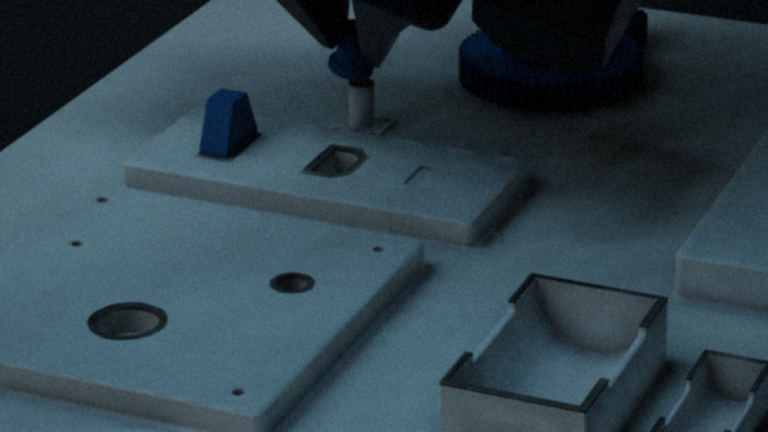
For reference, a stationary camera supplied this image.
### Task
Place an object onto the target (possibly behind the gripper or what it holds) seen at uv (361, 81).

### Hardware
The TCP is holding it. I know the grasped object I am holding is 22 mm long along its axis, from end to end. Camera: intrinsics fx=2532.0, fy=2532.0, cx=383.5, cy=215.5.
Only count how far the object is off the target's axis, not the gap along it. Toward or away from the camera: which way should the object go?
Toward the camera
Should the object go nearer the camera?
Yes
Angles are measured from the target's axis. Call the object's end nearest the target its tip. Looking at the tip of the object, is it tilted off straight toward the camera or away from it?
Away
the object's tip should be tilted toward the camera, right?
yes
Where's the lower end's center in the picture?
[349, 69]
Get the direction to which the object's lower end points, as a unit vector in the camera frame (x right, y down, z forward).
[-0.21, 0.84, 0.51]
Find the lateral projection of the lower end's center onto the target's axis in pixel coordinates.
[361, 71]
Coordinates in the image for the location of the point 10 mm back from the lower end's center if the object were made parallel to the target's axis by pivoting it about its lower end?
[349, 40]
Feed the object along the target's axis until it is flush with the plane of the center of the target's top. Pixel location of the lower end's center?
[350, 80]
